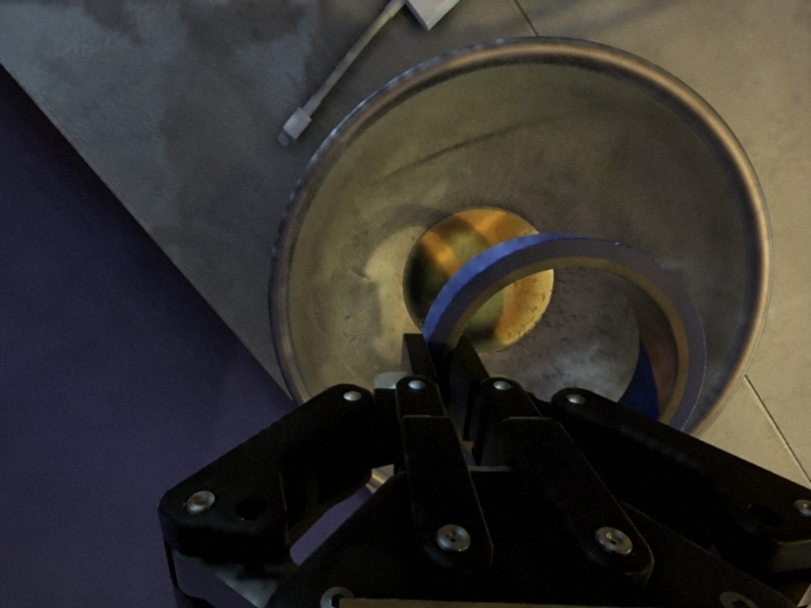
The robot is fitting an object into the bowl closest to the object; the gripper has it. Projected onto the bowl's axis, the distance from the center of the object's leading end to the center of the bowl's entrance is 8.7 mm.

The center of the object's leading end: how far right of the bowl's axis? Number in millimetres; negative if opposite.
9.9

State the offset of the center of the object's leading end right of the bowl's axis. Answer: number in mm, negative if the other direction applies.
9.9

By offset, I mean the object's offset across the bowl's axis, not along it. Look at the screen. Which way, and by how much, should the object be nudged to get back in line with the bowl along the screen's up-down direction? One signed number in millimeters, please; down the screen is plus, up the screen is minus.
-13.9 mm

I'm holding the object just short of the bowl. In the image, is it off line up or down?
down

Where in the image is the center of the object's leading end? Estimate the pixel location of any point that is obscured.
(539,355)

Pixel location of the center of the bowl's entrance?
(511,315)

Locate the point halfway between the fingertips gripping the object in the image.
(433,358)

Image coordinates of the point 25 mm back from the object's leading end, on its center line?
(562,379)

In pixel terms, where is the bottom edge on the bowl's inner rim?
(493,514)

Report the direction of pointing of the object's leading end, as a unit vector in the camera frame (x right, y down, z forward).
[0.05, -0.28, 0.96]

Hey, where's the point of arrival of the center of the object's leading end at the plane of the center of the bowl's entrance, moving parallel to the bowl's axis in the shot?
(532,348)

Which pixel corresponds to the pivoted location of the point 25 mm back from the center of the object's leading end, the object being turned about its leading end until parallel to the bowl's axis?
(561,379)
